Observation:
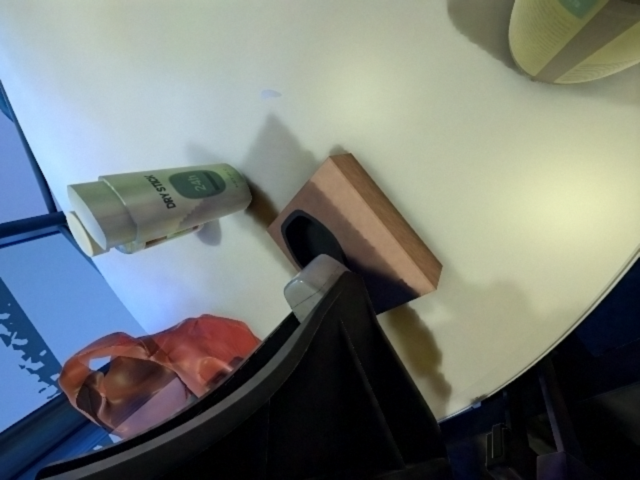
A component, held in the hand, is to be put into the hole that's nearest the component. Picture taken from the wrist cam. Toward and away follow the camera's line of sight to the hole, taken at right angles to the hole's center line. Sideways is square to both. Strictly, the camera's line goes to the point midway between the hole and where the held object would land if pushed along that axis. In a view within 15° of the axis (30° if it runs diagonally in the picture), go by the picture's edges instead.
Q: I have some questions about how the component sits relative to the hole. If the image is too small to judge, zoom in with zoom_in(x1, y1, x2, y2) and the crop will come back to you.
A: zoom_in(260, 140, 490, 370)
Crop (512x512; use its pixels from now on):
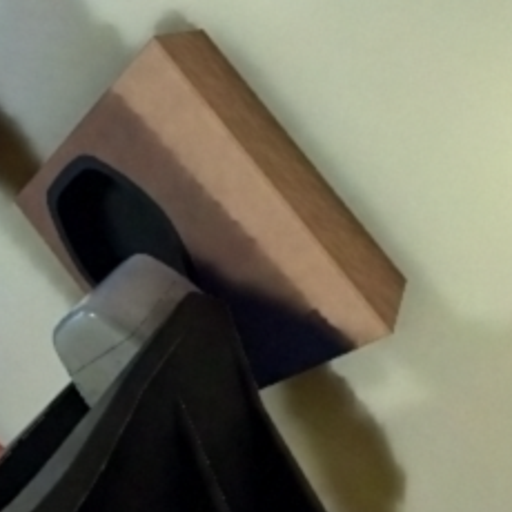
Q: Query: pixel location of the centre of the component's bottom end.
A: [175, 328]
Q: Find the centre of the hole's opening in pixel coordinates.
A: [120, 247]
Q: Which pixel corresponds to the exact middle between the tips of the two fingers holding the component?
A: [160, 323]
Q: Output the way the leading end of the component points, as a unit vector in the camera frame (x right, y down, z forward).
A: [0.46, -0.39, 0.79]
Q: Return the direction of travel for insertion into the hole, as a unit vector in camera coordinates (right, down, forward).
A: [0.52, -0.35, 0.78]
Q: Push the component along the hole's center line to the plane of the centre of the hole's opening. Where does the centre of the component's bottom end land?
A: [194, 307]
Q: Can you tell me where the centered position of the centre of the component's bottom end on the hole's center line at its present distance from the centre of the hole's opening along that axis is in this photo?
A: [98, 263]
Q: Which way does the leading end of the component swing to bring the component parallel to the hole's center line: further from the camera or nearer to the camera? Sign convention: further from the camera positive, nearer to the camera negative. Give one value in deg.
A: -1
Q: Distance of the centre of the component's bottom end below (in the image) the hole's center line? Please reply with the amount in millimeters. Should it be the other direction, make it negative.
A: 27.1
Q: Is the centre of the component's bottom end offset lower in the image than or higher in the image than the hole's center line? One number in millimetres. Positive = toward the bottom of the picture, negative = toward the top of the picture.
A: 27.1
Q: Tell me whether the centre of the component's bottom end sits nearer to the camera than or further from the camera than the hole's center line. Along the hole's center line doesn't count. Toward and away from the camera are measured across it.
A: Nearer
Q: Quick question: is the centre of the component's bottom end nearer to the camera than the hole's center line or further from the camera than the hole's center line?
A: Nearer
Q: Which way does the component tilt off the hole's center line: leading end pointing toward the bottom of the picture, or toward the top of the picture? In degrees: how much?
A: 4° up
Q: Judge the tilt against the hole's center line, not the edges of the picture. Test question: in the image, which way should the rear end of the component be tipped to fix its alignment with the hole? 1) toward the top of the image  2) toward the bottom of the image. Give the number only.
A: 1
